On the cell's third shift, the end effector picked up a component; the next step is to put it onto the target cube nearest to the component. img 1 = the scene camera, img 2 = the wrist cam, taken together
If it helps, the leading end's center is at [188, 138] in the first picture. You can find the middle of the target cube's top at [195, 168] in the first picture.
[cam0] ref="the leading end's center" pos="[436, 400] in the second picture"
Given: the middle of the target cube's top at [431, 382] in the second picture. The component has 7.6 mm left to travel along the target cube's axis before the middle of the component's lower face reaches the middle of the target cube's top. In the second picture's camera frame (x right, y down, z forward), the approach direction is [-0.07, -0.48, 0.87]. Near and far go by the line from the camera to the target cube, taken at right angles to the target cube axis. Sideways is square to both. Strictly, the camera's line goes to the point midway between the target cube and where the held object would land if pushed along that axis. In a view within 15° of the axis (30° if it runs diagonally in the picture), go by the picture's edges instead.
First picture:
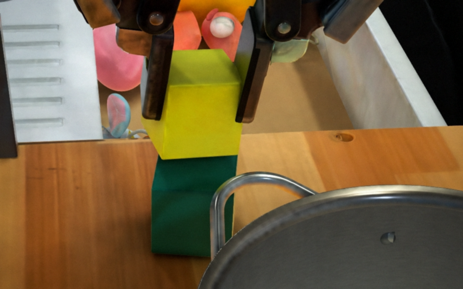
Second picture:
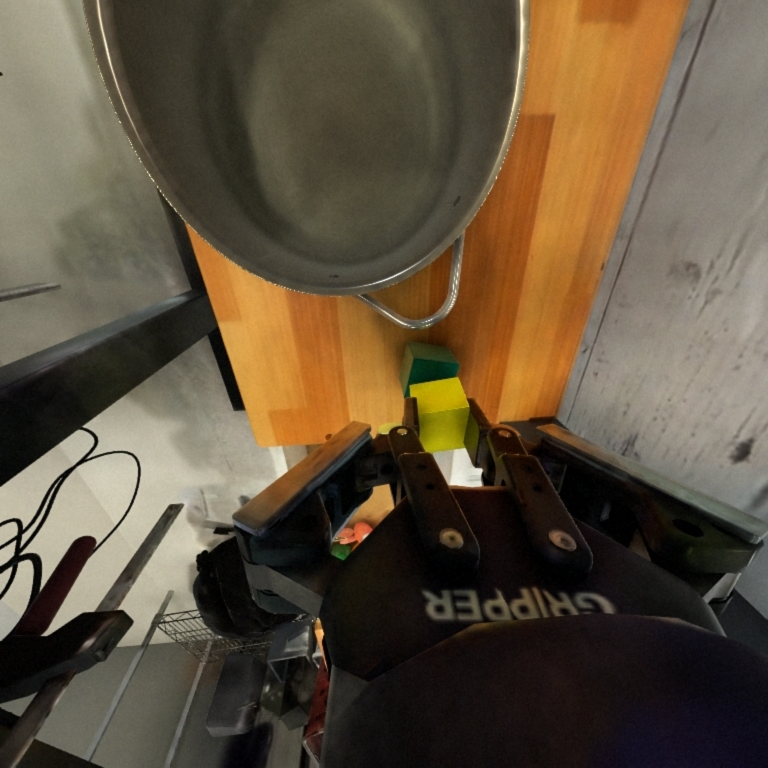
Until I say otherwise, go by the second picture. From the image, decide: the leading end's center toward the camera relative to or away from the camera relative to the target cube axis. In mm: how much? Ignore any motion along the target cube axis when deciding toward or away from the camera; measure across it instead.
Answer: 8.5 mm away
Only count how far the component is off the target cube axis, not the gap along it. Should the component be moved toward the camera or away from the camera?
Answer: toward the camera
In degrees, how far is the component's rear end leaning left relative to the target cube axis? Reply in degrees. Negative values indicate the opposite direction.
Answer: 6.0
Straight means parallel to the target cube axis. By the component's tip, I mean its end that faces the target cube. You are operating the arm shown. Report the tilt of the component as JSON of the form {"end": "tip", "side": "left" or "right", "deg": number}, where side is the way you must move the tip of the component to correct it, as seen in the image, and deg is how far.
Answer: {"end": "tip", "side": "left", "deg": 6.0}
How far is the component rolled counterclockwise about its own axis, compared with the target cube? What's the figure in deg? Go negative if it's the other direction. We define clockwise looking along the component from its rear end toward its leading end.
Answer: 21.9
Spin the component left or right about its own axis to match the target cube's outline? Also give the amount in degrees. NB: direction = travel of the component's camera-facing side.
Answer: 21.9° right
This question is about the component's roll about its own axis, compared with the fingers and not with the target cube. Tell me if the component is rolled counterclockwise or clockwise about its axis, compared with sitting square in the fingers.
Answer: counterclockwise
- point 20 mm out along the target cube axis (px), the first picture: [197, 121]
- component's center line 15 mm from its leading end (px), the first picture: [193, 102]
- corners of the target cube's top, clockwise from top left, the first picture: [159, 144], [238, 149], [234, 194], [150, 188]
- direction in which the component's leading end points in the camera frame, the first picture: [-0.12, 0.87, 0.47]
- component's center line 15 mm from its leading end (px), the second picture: [439, 415]
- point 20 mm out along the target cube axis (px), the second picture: [438, 399]
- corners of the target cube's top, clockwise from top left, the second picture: [413, 357], [460, 364], [447, 404], [403, 399]
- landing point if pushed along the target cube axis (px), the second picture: [433, 393]
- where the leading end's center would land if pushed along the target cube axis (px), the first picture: [188, 155]
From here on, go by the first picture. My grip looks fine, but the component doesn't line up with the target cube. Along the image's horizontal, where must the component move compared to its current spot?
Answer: To the right of it.
